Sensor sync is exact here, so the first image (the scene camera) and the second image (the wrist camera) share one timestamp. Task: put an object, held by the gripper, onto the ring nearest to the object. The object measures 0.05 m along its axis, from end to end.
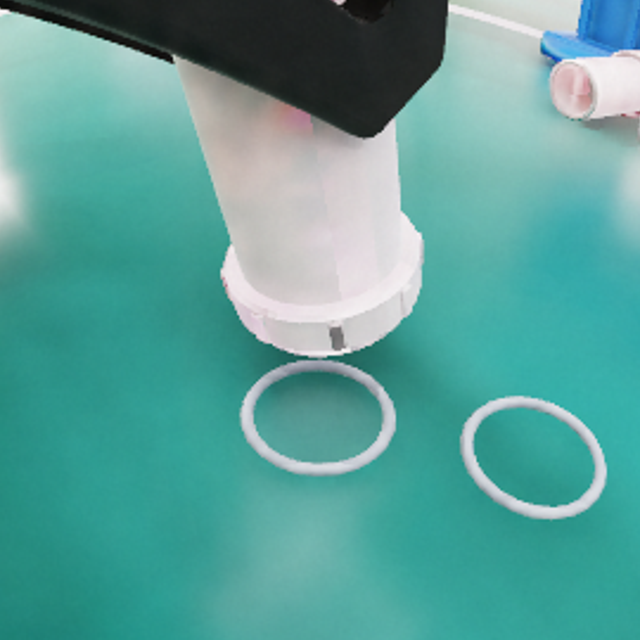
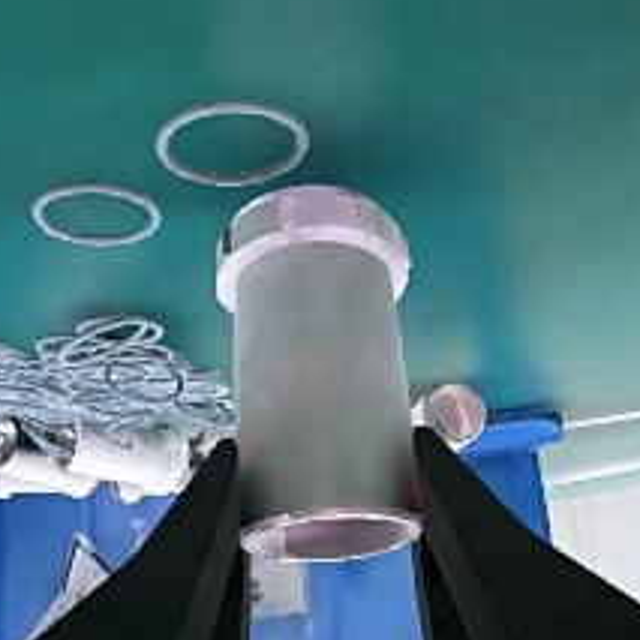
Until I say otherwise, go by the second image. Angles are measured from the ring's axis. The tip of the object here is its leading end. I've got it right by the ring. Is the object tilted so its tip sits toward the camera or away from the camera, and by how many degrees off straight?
Tip away from the camera, 13°
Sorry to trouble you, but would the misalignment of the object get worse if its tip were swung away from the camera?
Yes
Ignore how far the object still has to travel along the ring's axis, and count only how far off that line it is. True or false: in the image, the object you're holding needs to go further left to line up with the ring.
True
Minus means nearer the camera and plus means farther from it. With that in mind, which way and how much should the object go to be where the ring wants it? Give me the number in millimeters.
-11 mm
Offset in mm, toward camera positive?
-11 mm
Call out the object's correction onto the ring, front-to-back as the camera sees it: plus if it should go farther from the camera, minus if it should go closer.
-11 mm
